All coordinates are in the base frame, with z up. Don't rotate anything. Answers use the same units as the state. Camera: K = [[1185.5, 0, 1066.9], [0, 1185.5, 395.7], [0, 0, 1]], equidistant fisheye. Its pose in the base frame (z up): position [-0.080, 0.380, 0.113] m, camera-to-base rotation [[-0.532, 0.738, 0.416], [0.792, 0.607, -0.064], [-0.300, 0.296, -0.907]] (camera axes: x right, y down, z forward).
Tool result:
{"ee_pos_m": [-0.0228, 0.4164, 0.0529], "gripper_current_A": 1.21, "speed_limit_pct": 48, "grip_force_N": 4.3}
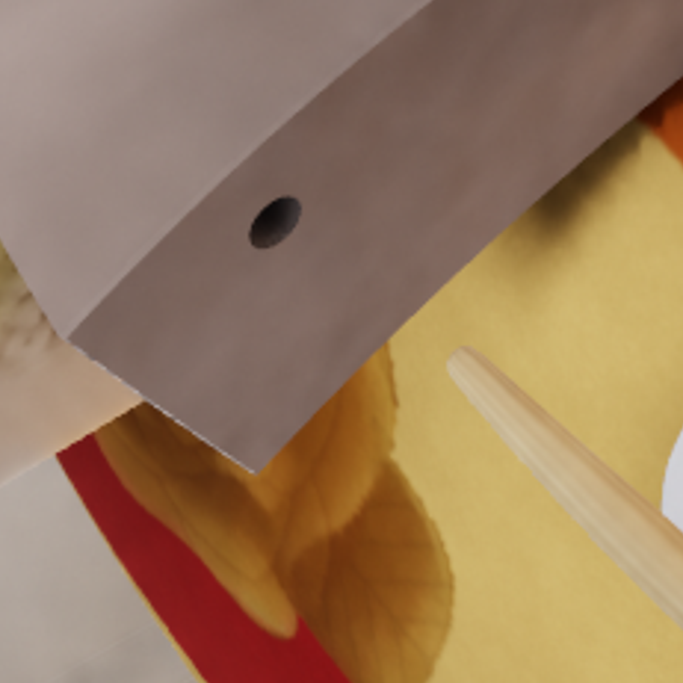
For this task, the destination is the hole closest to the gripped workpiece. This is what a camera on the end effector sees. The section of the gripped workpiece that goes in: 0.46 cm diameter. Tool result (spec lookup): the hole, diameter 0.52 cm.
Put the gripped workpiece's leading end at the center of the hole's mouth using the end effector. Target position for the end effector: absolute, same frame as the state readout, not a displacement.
[-0.0197, 0.3944, 0.0536]
